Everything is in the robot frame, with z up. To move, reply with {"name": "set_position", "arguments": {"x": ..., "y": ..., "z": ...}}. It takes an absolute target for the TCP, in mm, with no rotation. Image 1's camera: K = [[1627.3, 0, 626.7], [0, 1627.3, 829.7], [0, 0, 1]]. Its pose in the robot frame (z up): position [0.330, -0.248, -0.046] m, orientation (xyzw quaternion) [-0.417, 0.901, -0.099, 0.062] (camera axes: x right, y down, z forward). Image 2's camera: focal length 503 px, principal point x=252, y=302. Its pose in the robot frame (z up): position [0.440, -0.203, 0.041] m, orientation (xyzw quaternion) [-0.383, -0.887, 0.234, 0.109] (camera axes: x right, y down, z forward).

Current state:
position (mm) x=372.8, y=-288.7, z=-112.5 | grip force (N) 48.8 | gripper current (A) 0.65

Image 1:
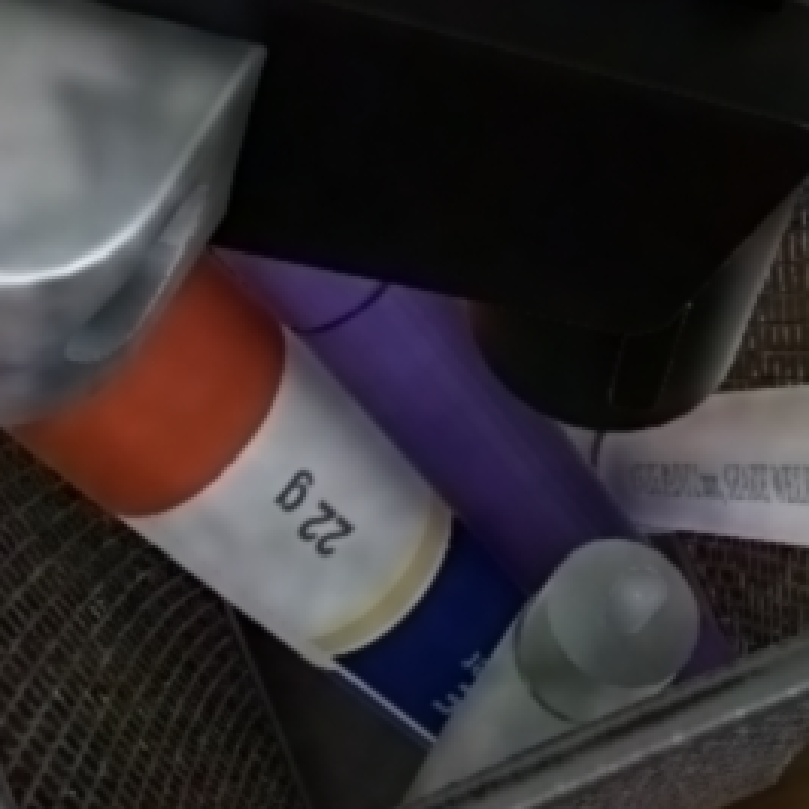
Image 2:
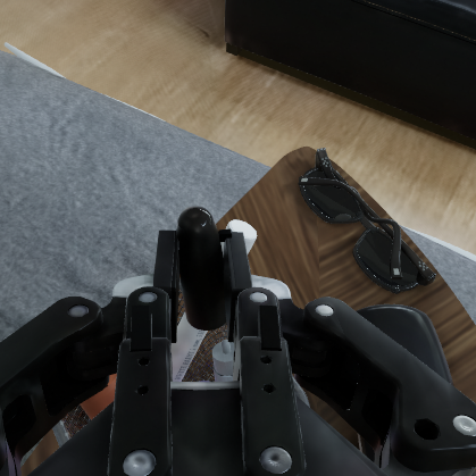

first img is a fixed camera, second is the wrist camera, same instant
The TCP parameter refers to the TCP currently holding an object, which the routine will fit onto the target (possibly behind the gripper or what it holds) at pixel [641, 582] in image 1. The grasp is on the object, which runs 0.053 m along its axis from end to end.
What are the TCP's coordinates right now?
x=372.8, y=-288.7, z=-112.5

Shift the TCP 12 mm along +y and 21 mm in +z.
{"name": "set_position", "arguments": {"x": 372.8, "y": -276.7, "z": -91.5}}

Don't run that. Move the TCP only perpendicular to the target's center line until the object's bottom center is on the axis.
{"name": "set_position", "arguments": {"x": 366.9, "y": -286.1, "z": -112.5}}
